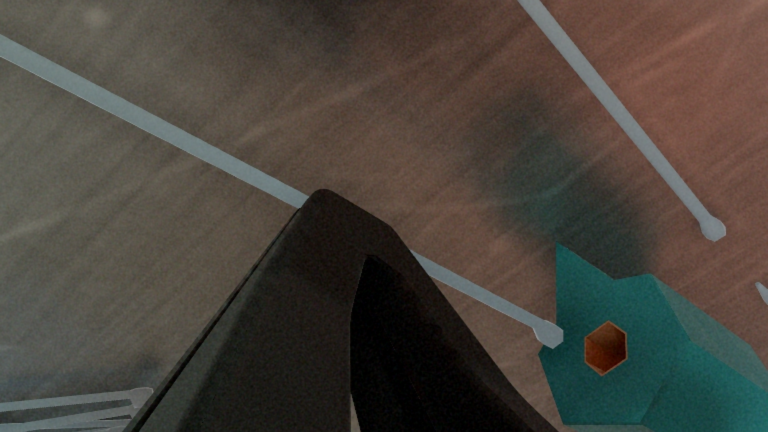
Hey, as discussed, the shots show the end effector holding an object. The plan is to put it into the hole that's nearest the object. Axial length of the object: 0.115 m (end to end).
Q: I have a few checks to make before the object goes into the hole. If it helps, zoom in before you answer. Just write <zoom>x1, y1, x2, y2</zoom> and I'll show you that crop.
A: <zoom>430, 222, 640, 432</zoom>
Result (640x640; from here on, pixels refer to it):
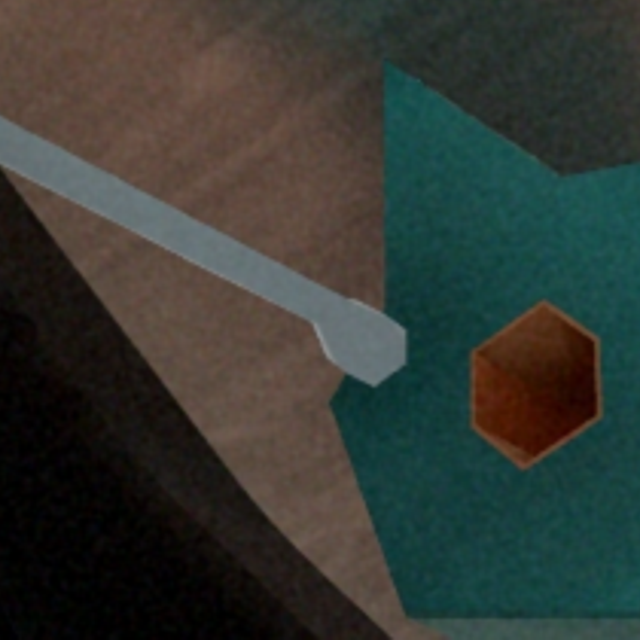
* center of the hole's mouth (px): (534, 383)
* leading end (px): (390, 356)
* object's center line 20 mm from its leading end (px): (180, 248)
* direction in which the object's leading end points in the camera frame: [0.75, 0.41, 0.52]
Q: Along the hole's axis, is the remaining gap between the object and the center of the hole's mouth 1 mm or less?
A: no
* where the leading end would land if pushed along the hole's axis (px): (426, 376)
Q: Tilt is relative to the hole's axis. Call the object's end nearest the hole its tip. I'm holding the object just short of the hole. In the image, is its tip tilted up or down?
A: Up
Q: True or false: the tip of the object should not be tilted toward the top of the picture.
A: True
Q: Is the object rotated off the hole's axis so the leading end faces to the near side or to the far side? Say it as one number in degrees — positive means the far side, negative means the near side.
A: 4
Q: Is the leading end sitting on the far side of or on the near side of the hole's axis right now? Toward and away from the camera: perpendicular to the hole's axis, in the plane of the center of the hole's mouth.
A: far side
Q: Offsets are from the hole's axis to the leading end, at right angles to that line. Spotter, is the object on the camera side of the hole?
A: No
